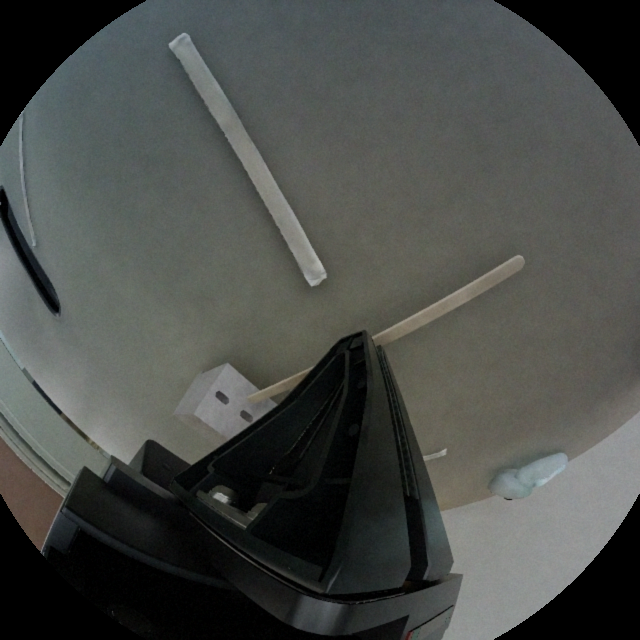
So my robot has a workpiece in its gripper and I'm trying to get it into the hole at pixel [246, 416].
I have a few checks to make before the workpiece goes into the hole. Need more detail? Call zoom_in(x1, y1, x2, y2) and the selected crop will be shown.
zoom_in(210, 350, 310, 450)
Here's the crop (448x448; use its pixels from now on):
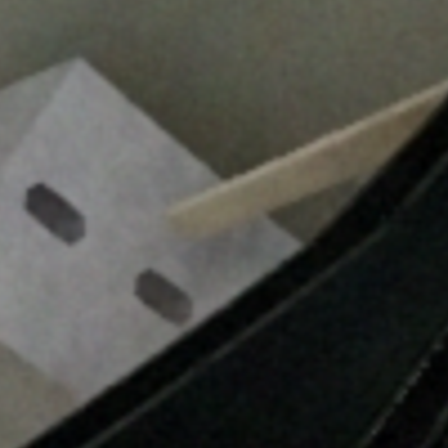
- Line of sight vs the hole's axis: 29.1°
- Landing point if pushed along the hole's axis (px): [156, 230]
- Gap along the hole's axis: 4 mm
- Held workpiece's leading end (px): [173, 228]
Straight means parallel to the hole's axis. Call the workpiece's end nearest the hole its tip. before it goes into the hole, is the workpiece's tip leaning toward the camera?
yes
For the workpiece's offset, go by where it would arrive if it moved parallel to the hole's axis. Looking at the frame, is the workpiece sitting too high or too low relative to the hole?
Too high
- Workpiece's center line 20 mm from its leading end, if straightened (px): [265, 215]
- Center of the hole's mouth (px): [164, 297]
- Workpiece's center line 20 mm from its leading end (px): [280, 182]
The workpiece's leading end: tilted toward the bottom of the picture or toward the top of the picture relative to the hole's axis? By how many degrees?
10.3° down
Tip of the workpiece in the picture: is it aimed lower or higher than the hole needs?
lower
